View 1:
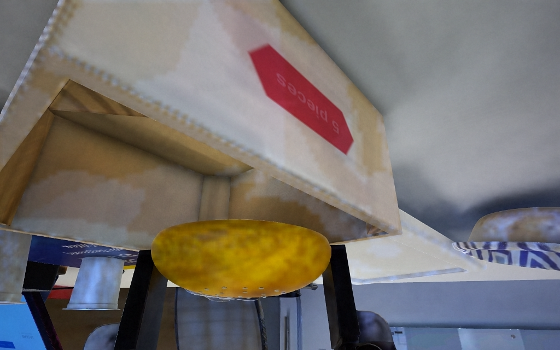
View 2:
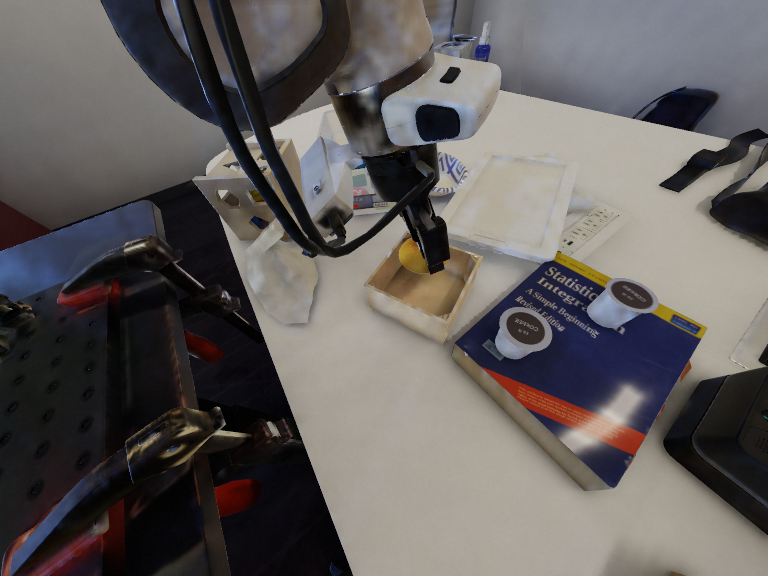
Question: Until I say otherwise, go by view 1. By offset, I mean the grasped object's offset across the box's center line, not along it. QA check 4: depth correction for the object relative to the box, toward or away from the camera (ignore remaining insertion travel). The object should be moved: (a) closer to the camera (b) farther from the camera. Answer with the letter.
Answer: a

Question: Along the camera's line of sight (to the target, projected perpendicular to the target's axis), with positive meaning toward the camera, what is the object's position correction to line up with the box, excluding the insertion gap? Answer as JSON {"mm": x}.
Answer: {"mm": 2.8}

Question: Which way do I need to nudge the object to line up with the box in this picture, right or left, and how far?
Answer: Left, 25.1 mm

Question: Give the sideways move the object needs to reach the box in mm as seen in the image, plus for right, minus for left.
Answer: -25.1 mm
